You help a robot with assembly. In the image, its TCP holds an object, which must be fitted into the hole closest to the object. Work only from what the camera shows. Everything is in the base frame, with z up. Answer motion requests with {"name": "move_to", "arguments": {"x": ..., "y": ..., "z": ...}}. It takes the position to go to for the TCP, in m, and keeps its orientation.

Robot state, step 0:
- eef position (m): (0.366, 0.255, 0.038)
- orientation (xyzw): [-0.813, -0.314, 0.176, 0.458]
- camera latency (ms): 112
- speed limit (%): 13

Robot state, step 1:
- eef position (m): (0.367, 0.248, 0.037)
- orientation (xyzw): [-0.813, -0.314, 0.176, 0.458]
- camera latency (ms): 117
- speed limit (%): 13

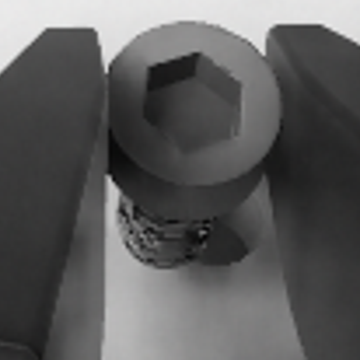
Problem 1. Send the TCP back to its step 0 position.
{"name": "move_to", "arguments": {"x": 0.366, "y": 0.255, "z": 0.038}}
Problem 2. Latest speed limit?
13%
